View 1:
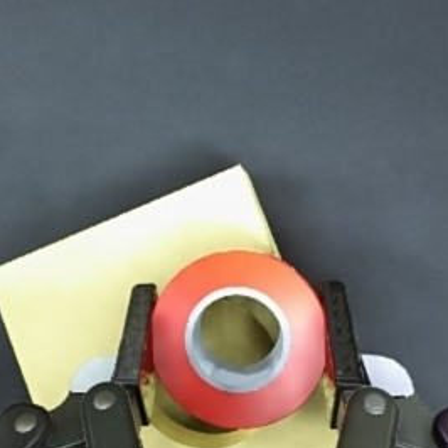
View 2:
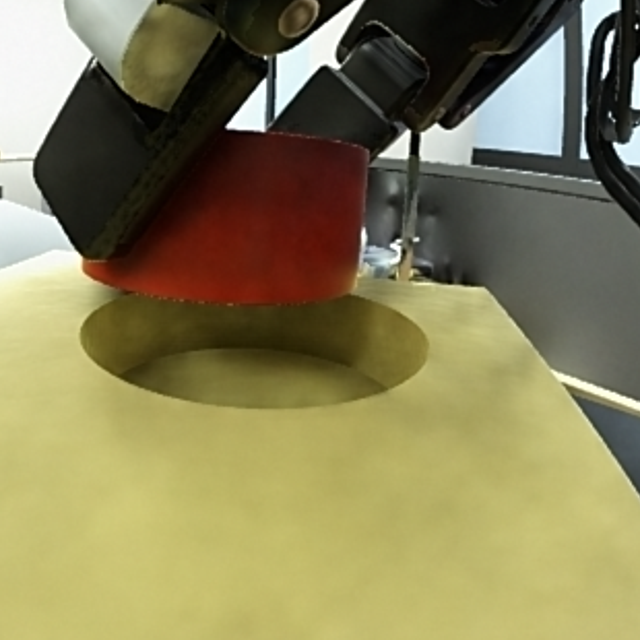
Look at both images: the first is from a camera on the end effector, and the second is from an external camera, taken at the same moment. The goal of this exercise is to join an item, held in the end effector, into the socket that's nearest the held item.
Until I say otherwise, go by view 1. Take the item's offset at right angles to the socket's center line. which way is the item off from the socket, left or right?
right
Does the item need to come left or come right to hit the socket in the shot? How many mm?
Left, 13.0 mm
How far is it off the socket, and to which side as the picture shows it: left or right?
13.0 mm to the right
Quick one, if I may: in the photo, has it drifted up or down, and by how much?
Up, 16.8 mm
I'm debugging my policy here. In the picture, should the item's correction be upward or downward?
Downward
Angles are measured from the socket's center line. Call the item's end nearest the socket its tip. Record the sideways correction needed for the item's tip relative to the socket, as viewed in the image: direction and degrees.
Right, 4°
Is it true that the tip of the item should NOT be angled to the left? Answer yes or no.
yes
